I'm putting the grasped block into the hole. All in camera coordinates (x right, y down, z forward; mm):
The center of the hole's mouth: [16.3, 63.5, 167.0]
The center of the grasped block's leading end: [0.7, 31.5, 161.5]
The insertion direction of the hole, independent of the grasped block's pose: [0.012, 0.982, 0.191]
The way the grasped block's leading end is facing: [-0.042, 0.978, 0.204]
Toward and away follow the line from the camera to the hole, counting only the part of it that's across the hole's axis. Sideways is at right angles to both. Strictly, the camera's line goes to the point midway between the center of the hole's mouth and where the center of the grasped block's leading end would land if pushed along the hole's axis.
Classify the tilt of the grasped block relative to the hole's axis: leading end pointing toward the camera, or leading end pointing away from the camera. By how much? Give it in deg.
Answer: away, 1°
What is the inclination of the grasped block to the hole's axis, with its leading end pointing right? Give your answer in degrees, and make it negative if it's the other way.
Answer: -3
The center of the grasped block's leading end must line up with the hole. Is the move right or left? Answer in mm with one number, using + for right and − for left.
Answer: +15.2
